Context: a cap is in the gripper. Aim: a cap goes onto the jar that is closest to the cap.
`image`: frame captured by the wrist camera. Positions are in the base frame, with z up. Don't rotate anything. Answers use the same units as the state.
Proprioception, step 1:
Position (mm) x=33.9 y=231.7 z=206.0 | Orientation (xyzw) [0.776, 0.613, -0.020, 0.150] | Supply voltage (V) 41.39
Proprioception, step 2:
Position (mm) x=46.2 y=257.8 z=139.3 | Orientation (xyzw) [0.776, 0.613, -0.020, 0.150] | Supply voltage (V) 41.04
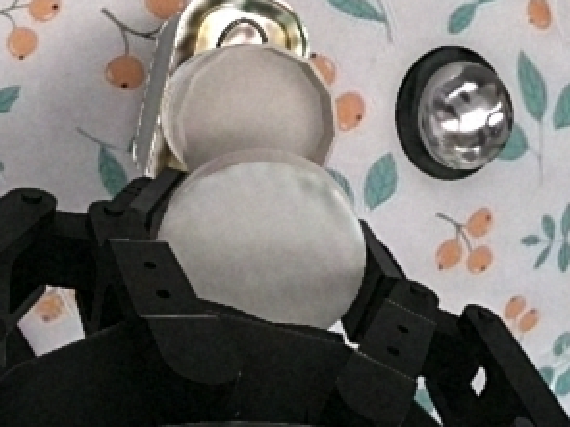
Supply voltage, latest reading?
41.04 V
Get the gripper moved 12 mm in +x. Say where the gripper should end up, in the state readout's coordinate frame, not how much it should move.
x=58.2 y=257.8 z=139.3
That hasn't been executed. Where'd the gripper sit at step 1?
x=33.9 y=231.7 z=206.0
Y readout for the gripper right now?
257.8 mm
